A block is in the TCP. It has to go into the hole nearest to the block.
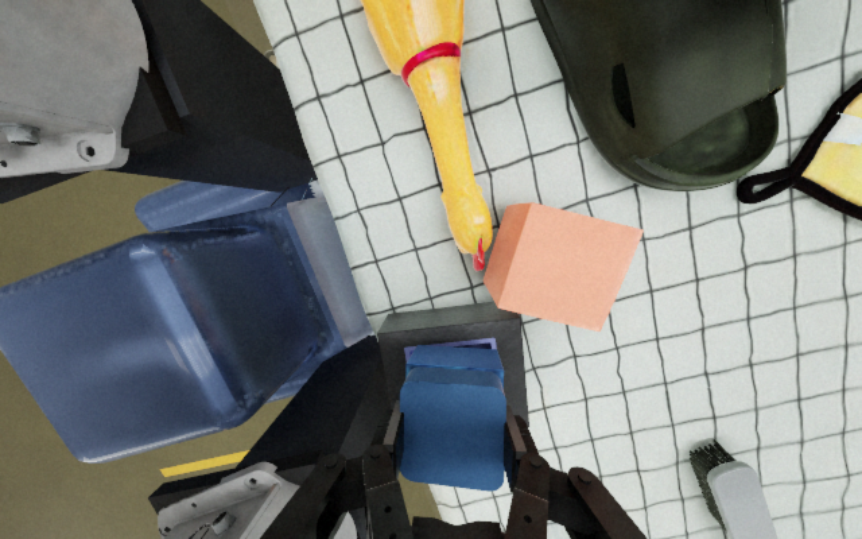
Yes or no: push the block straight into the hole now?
No. Tilt the block's rear end 4 degrees to the right and 10 degrees further from the camera, pivoting on its leading end. Roll it 8 degrees anticlockwise, as seen from its rear end. Move the block 4.2 mm further from the camera. Then push it straight in.
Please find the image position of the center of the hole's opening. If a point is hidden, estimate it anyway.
(454, 383)
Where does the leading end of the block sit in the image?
(455, 386)
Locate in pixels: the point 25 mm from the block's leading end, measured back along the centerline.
(453, 403)
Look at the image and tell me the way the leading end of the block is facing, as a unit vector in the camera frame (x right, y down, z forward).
[0.14, -0.04, 0.99]
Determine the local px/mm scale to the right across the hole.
1.2
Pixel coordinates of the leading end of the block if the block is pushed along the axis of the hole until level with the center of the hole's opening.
(455, 378)
